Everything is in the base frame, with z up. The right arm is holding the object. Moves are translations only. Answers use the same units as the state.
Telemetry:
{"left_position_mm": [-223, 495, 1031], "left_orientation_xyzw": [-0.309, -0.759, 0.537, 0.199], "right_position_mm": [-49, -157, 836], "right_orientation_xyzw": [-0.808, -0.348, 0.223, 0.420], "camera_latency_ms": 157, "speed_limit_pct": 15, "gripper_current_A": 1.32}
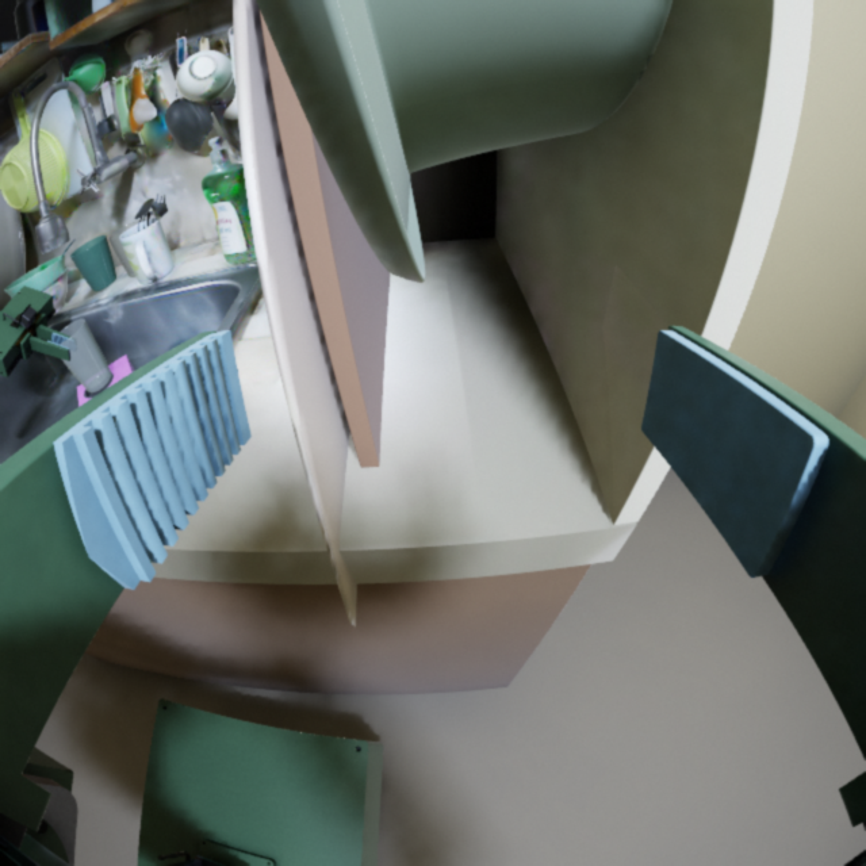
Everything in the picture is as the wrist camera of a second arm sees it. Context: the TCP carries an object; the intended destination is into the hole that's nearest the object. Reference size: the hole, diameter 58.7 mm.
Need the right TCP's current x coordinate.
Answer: -49
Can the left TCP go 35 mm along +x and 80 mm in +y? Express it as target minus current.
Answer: [35, 80, 0]
